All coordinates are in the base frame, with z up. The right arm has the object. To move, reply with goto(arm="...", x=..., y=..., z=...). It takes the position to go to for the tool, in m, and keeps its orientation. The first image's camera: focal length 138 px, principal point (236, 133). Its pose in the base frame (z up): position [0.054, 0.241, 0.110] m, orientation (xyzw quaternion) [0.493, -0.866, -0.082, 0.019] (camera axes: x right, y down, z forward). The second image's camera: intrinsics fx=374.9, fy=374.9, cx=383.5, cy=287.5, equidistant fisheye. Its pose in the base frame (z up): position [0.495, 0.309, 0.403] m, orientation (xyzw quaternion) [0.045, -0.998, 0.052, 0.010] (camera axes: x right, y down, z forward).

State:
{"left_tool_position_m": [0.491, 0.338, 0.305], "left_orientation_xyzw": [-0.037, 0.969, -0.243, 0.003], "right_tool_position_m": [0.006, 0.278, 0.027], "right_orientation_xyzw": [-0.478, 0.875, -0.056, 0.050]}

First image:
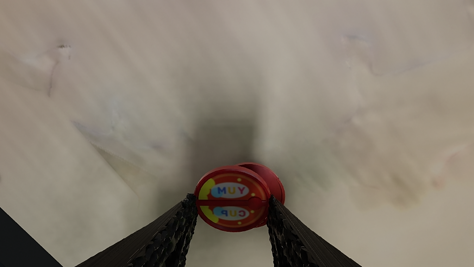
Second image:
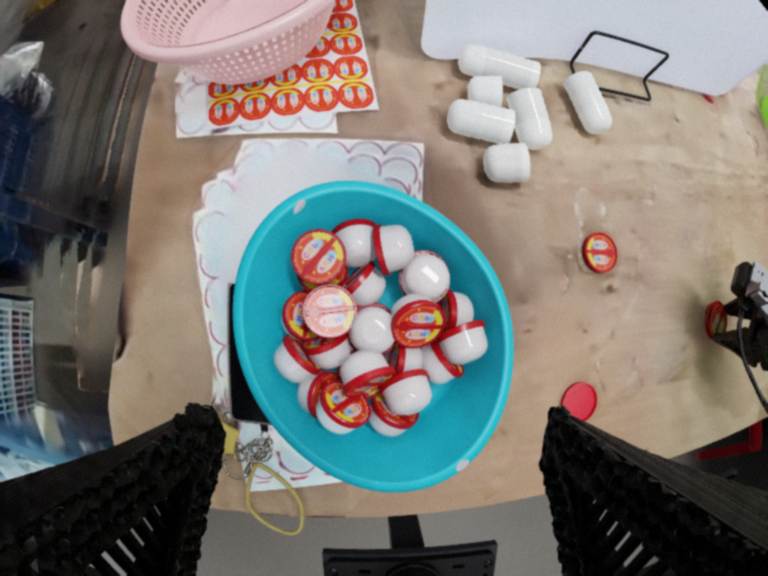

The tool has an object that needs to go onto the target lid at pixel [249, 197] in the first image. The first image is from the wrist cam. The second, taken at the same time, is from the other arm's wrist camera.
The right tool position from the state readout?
[0.006, 0.278, 0.027]
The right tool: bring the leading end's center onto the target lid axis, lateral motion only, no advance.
goto(arm="right", x=-0.003, y=0.270, z=0.027)
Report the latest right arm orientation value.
[-0.478, 0.875, -0.056, 0.050]
